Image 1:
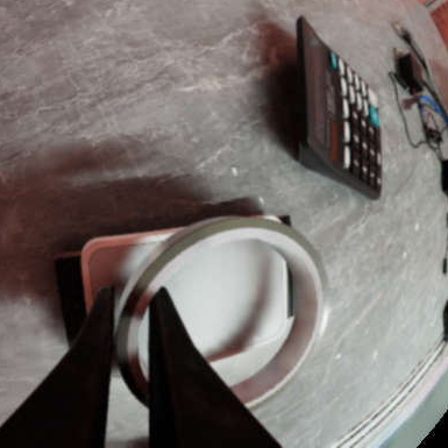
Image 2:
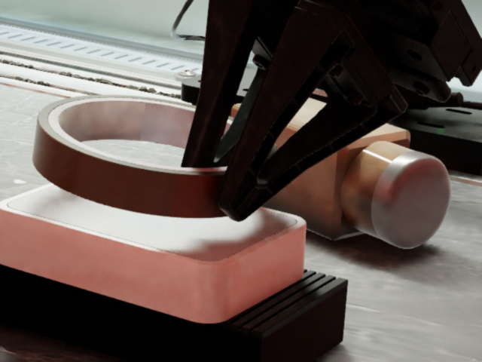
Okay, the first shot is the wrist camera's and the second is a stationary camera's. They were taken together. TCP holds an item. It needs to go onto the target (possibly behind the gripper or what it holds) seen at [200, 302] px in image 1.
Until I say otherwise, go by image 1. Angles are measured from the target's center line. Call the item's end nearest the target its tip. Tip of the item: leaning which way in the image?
Right

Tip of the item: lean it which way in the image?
Left

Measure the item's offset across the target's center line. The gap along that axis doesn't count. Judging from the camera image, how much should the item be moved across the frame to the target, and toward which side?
5.9 mm toward the left

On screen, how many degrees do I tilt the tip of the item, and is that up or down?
2°, down

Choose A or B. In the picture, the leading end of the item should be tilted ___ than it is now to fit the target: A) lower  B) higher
A

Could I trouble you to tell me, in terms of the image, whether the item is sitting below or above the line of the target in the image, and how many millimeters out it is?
Below, 6.1 mm

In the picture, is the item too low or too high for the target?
It's too low in the picture.
